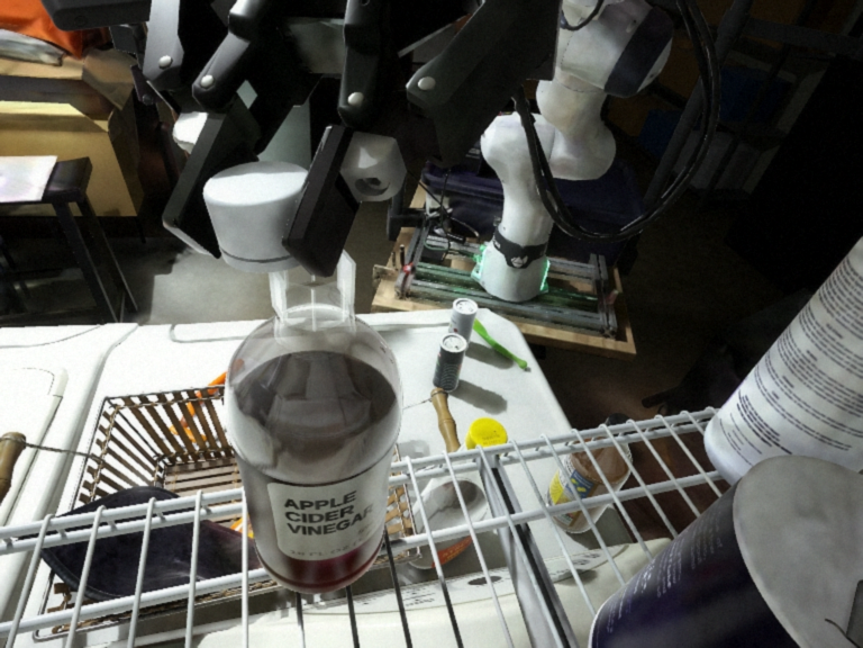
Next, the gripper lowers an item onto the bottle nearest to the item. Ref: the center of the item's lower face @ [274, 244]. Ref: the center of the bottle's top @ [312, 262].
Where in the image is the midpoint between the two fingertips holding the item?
[247, 254]

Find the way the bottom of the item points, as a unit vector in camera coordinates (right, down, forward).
[-0.01, 0.76, 0.65]

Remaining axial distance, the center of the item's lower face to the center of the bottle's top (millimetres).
4 mm

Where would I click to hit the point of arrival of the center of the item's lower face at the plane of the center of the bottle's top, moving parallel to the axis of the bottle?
[276, 255]

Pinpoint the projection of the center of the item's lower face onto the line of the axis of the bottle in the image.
[312, 251]

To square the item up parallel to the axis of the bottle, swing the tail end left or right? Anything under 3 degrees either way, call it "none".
Right

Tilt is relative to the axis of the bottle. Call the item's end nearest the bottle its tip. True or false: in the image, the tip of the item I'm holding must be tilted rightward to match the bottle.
False

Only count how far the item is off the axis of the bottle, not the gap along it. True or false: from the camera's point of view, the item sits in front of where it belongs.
False

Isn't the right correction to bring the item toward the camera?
Yes

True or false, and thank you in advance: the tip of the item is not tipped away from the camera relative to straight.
True

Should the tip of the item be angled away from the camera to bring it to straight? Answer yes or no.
yes
